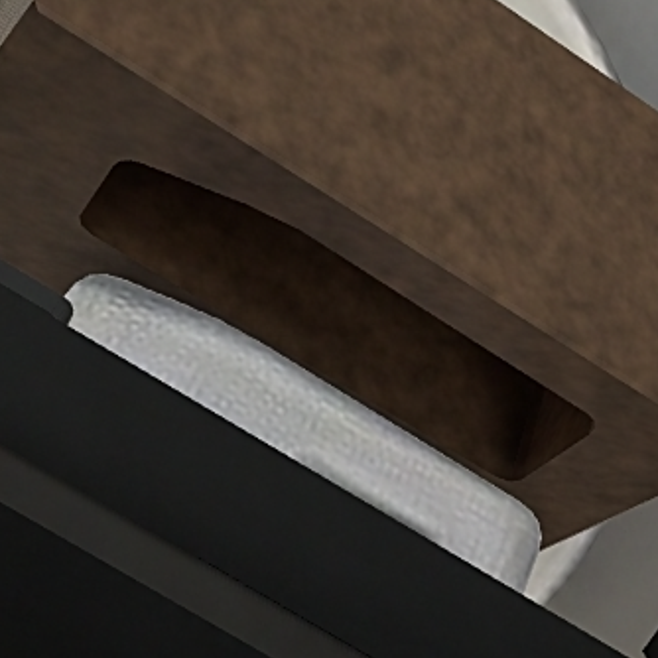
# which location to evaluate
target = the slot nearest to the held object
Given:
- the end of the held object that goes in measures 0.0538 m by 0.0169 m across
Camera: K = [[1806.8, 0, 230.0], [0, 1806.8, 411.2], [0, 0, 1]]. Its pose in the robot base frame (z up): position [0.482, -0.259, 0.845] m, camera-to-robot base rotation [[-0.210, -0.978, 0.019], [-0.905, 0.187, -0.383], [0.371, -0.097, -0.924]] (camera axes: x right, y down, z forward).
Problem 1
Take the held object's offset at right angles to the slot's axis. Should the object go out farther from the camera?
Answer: No
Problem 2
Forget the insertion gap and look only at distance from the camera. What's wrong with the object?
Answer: Too far from the camera.
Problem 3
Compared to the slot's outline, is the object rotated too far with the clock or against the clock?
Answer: against
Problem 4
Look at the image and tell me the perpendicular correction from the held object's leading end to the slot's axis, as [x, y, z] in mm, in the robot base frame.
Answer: [4.2, 0.8, 9.1]
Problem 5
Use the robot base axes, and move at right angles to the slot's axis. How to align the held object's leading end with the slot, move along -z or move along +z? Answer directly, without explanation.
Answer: +z
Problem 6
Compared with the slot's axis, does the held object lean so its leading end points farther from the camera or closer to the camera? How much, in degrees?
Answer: 0°
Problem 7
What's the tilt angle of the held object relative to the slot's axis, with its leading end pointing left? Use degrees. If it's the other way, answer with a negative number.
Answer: -5
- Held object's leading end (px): (307, 413)
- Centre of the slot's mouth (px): (342, 324)
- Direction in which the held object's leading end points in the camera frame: [0.37, -0.77, 0.51]
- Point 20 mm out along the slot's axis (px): (283, 495)
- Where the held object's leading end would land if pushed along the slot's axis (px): (320, 375)
